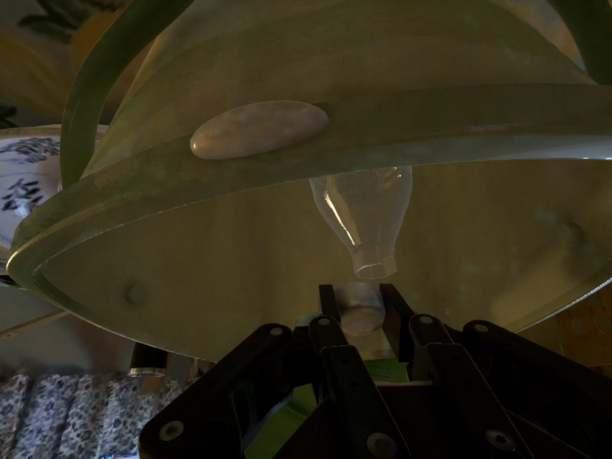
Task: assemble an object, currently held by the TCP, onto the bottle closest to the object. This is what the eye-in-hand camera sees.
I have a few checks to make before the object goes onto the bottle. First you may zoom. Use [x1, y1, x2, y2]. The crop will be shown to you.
[270, 230, 430, 390]
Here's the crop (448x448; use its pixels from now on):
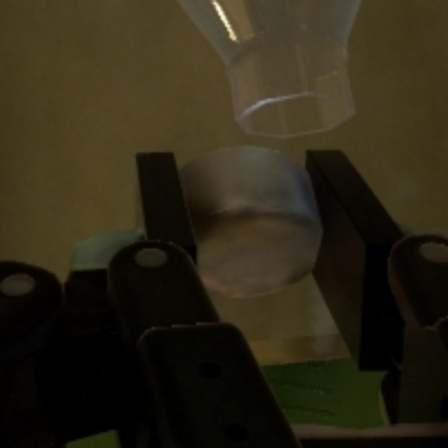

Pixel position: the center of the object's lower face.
(237, 192)

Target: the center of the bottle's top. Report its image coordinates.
(295, 116)

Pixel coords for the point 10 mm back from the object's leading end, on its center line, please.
(245, 236)

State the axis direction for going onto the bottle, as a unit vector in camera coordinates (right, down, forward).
[-0.05, -0.87, 0.49]

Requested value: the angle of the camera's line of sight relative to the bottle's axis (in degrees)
69

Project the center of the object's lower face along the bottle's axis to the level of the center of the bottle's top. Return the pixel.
(230, 131)

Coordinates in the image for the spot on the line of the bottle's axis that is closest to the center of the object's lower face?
(305, 178)

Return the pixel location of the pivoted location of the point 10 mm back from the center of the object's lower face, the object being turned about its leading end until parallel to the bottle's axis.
(244, 245)

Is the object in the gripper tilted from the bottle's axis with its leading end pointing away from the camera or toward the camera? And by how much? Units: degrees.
21° away

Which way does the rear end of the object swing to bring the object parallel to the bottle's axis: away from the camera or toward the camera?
away

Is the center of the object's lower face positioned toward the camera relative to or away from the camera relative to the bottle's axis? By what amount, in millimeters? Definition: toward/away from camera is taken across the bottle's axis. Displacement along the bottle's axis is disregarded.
4 mm away

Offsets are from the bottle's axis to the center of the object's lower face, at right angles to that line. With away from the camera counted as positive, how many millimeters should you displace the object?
-4 mm

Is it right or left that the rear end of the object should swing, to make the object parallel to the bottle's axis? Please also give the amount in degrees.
3° left

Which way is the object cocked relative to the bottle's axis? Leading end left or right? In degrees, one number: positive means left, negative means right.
3
